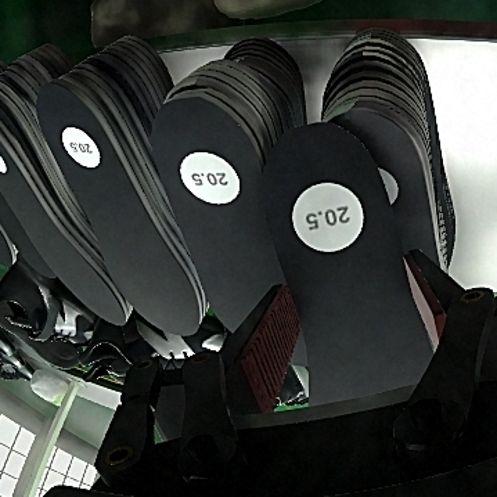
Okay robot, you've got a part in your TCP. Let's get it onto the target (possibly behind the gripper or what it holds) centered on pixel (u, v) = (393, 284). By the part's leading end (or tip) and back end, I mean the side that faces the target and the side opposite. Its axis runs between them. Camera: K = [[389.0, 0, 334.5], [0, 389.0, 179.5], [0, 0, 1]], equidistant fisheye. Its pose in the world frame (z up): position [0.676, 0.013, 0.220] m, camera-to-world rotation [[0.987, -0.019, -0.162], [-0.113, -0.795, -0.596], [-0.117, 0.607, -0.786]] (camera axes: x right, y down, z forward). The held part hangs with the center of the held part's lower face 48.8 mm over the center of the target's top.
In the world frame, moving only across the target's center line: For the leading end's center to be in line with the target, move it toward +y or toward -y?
-y

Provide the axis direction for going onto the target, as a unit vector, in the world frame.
[0.00, 0.00, -1.00]

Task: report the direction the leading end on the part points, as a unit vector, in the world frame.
[-0.15, -0.44, -0.89]

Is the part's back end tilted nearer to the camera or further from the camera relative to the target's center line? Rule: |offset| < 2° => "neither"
nearer

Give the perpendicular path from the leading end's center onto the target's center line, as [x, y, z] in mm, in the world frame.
[10.6, -7.8, 0.0]

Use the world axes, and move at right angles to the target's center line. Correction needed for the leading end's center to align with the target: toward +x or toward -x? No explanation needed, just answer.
+x

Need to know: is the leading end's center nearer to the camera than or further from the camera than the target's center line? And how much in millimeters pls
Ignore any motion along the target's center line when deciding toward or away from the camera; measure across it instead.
7 mm nearer

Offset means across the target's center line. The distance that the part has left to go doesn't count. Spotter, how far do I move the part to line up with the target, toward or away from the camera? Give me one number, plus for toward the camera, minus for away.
-7 mm

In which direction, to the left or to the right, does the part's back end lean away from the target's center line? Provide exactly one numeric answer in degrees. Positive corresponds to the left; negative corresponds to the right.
-7

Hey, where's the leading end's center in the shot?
(369, 351)

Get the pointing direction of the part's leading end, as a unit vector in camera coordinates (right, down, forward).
[0.01, -0.18, 0.98]

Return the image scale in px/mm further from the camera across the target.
1.0

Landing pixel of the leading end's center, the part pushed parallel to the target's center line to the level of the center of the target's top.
(374, 276)
